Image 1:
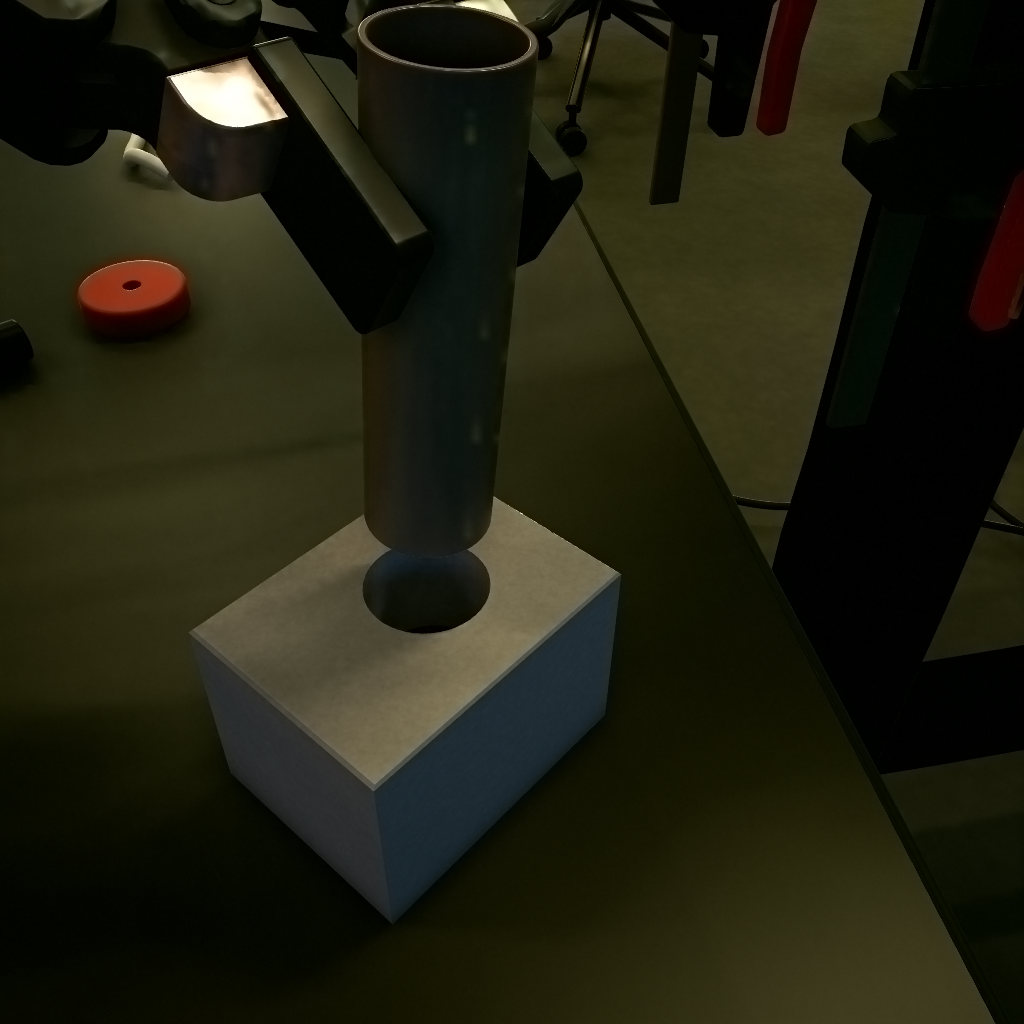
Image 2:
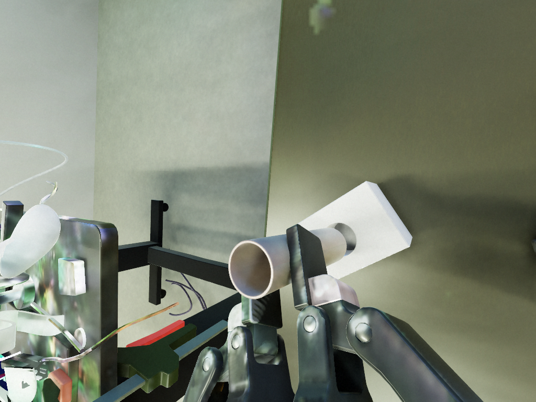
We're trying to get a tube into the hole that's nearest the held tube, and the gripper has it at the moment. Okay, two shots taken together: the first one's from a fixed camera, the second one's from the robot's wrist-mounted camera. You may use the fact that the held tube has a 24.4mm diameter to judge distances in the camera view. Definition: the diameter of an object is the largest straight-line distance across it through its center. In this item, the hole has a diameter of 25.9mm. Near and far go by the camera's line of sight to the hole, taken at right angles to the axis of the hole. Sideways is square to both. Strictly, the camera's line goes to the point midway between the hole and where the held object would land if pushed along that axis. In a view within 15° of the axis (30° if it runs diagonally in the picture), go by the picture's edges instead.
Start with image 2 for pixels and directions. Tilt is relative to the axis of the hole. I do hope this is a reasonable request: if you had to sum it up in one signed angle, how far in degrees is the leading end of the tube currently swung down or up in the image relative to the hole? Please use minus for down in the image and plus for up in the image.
-4°
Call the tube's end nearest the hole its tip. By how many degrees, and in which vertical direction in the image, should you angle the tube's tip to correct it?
4° up
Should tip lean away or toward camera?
away
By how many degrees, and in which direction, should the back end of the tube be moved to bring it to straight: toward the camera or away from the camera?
2°, toward the camera
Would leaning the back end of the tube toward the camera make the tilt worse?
No
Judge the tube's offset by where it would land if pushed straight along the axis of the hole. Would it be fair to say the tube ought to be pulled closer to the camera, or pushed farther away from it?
pulled
